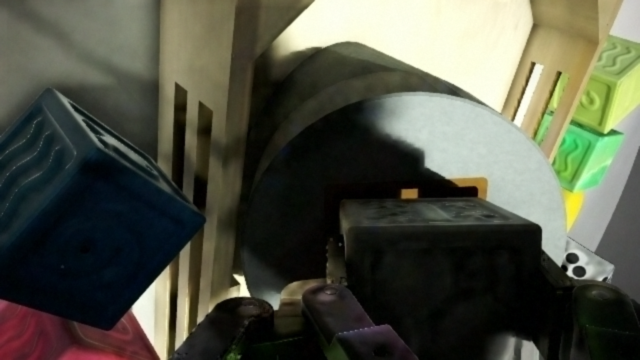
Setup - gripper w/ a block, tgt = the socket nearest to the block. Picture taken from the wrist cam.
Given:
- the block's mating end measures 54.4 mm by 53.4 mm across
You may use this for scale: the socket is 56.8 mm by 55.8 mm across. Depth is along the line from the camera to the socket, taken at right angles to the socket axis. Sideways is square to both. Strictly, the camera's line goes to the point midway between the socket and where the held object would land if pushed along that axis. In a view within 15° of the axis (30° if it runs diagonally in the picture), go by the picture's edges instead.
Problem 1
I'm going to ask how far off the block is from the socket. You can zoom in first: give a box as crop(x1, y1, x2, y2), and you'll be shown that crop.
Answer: crop(270, 30, 600, 360)
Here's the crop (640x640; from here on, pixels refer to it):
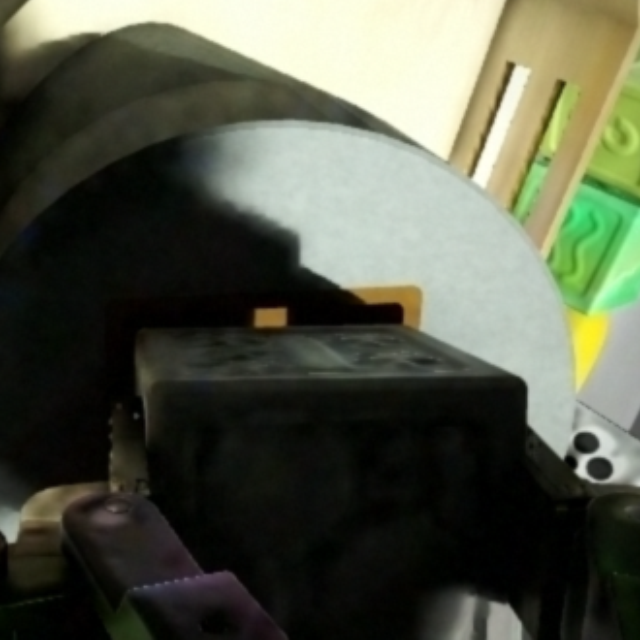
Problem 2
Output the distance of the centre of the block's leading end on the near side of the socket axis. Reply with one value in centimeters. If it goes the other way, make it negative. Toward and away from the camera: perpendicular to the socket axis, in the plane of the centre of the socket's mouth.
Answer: 0.1
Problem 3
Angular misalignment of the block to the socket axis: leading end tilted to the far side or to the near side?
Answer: Far side
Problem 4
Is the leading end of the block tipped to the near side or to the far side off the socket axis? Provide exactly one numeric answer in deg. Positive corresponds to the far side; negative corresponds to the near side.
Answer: 15
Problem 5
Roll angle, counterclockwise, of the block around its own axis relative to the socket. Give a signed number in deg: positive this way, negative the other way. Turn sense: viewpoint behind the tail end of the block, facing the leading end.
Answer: -1
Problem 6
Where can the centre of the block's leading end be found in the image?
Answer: (272, 462)
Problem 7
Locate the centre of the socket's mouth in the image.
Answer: (260, 435)
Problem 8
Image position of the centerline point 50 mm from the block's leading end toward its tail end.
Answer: (331, 560)
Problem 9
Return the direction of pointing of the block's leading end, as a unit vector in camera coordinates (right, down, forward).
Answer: [0.01, -0.11, 0.99]
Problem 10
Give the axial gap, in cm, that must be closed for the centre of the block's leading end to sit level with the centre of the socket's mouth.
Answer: 1.2 cm
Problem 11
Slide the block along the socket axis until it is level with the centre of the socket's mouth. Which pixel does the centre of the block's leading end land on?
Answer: (261, 432)
